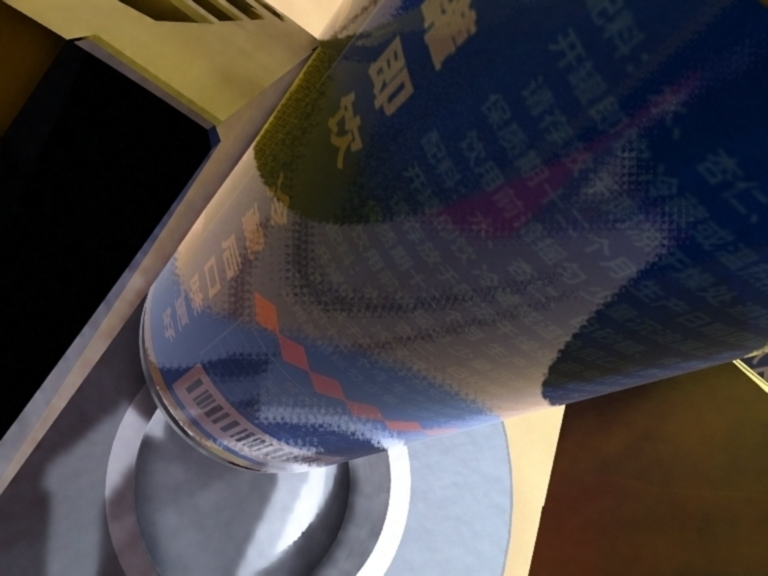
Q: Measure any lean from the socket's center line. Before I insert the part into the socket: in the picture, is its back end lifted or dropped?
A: Lifted
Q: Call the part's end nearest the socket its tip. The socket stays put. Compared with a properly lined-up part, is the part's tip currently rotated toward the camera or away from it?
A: The tip is rotated 6° toward the camera.
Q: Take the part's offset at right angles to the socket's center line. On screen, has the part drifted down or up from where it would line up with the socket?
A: Up
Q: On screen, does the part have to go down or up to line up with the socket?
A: Down
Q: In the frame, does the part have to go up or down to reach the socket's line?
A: It has to go down in the frame.
